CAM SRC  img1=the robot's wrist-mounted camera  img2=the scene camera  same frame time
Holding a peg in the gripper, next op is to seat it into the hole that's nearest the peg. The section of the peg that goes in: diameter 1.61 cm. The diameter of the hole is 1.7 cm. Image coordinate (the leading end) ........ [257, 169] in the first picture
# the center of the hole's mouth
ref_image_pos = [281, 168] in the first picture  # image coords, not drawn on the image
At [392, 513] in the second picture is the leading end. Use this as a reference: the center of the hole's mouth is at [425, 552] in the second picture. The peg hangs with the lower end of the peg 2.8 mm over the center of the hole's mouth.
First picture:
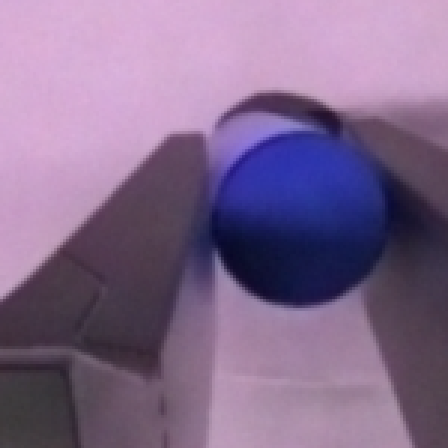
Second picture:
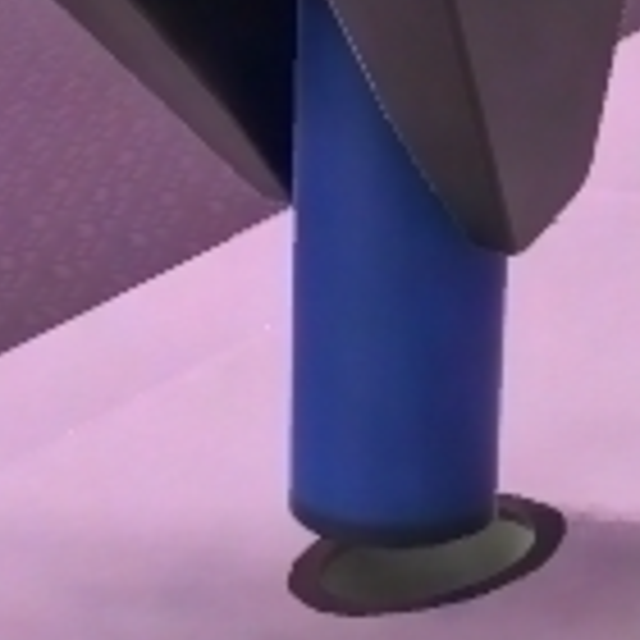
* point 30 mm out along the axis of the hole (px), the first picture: [261, 234]
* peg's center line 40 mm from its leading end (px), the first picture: [289, 207]
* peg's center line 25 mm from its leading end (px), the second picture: [400, 202]
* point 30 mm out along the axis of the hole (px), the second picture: [344, 185]
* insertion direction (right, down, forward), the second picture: [0.23, 0.91, 0.35]
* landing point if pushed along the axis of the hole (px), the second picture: [399, 545]
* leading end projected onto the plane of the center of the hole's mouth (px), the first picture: [258, 164]
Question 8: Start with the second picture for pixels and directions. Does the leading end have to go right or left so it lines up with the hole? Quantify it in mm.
right, 1.9 mm
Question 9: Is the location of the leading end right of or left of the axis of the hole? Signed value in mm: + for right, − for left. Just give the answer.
-1.9
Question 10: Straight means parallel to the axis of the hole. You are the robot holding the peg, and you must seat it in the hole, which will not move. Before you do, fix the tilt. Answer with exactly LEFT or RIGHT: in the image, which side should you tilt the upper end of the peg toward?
LEFT
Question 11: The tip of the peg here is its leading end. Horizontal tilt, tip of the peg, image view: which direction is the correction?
Right
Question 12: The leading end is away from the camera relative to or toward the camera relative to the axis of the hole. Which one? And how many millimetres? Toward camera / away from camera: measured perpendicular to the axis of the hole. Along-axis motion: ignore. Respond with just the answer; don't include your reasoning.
away, 2.6 mm
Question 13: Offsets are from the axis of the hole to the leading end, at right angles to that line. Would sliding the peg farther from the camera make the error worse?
Yes
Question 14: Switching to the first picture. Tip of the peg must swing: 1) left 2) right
2
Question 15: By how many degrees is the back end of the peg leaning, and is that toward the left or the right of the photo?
10°, toward the right.
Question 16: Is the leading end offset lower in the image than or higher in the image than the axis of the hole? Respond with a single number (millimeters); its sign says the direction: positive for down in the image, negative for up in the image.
-0.5
